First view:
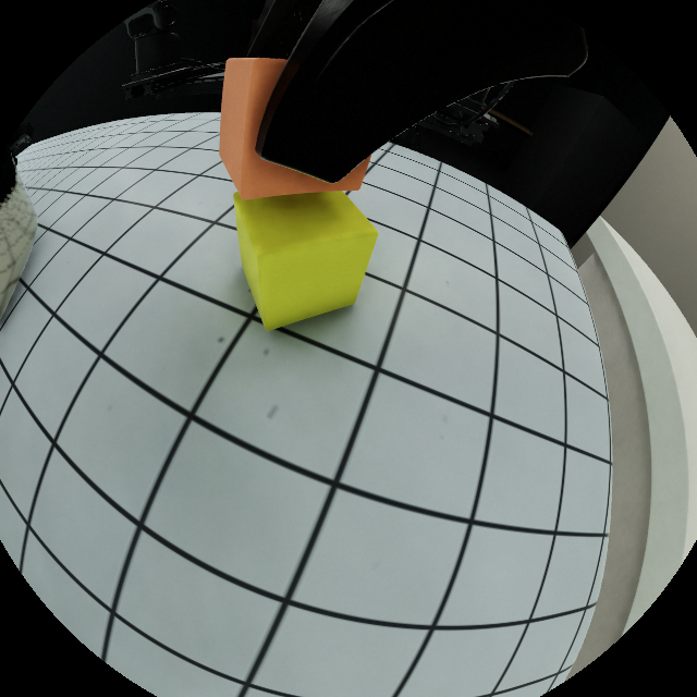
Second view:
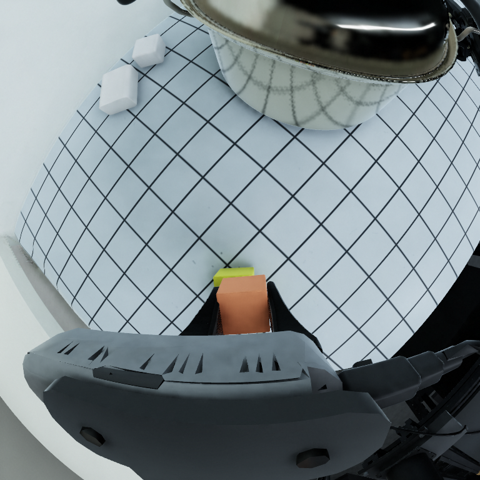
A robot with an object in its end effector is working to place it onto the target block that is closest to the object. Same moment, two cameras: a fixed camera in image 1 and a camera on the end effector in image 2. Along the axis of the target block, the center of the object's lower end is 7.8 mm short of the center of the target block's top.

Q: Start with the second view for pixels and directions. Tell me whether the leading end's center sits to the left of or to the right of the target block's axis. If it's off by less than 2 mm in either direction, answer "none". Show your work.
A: Leading end at (245, 295), target block at (233, 295)
Gap along the axis ≈ 7.8 mm
Pushed straight on, it lands at (246, 292)
Its miss has a component of 11.2 px right
Scale that way ≈ 1.17 px/mm
Offset = 11.2 / 1.17 = 9.6 mm
Final answer: Right
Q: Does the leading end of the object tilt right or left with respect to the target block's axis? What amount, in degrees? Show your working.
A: Leading end at (245, 295)
30 mm back along its center line: (244, 312)
If it were straight, that would be at (242, 308)
The difference has a component of 2.1 px right
At about 1.43 px/mm, that's 2.1 / 1.43 = 1.5 mm
Its back end leans asin(1.5 / 30) = 3° that way, so its leading end points left
Final answer: 3° left
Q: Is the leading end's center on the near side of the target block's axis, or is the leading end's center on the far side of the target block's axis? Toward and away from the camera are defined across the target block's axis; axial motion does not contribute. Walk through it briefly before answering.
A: The second view: leading end at (245, 295), target block at (233, 295)
The first view: leading end at (284, 169), target block at (301, 206)
Let g be the gap along the axis, d the offset away from the second view's camera, and s the offset to the right in the second view
s ≈ 9.6 mm
In the second view it looks -3.3 mm out along the axis: 0.34 g + 0.94 d - 0.07 s = -3.3
In the first view it looks 11.5 mm out along the axis: 0.84 g + 0.03 d + 0.54 s = 11.5
Solving: g = 7.7 mm, d = -5.6 mm
Final answer: Near side
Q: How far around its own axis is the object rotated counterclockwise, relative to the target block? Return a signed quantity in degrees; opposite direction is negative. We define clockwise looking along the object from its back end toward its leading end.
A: +3
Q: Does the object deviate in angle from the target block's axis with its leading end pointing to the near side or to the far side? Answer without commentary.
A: Near side
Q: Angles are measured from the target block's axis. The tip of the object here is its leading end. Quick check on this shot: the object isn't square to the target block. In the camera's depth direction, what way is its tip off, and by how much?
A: Toward the camera, 4°
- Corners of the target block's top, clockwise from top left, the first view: (232, 191), (331, 176), (381, 232), (257, 257)
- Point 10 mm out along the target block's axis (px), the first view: (304, 177)
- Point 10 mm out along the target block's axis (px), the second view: (232, 298)
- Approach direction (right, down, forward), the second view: [0.09, -0.09, 0.99]
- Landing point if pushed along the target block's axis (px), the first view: (282, 190)
